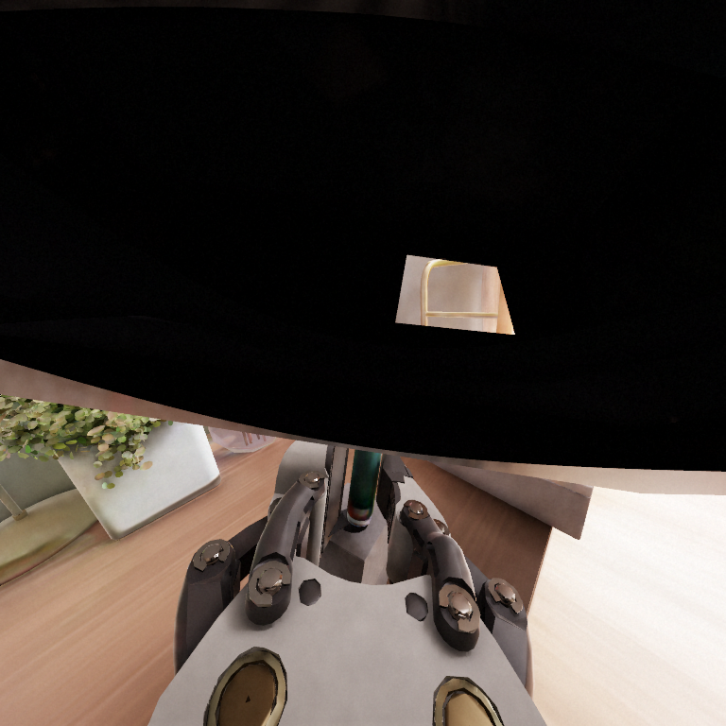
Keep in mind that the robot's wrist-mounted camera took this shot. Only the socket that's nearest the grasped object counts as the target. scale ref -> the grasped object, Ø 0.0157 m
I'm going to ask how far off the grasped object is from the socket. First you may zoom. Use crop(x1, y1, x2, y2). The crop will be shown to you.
crop(290, 410, 450, 570)
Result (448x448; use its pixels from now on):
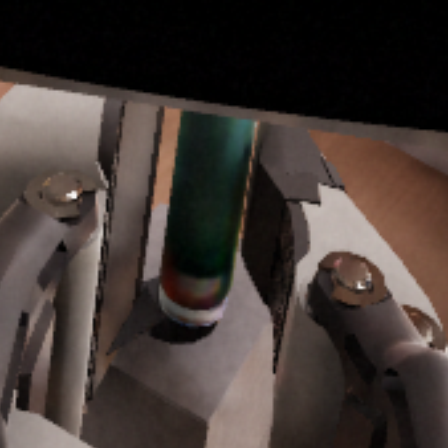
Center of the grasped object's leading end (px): (192, 300)
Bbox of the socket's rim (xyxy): [130, 275, 219, 344]
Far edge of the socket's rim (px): (179, 275)
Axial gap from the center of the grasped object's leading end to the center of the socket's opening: 4.0 mm
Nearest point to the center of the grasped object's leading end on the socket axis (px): (177, 290)
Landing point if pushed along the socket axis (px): (189, 317)

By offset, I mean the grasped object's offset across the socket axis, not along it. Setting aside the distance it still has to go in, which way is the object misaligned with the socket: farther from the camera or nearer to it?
Nearer

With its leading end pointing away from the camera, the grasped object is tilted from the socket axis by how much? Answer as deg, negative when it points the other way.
0.4
